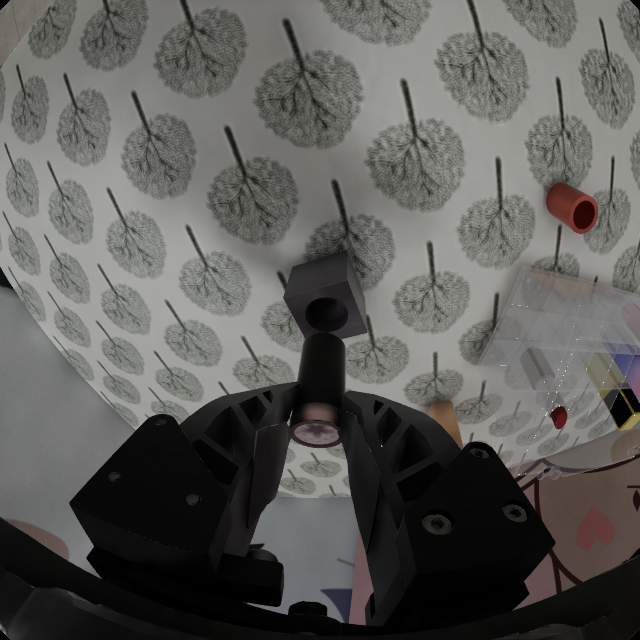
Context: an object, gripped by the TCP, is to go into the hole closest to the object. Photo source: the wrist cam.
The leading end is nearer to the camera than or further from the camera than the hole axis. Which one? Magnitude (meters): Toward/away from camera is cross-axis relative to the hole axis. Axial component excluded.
further, 0.005 m
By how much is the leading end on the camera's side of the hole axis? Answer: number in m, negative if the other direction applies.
-0.005
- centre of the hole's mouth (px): [326, 315]
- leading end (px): [323, 349]
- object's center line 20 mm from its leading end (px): [321, 382]
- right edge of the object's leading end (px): [345, 350]
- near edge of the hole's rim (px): [328, 297]
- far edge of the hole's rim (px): [325, 331]
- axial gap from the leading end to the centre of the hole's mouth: 0.020 m
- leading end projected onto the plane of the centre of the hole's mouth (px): [326, 322]
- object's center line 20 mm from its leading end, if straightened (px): [320, 381]
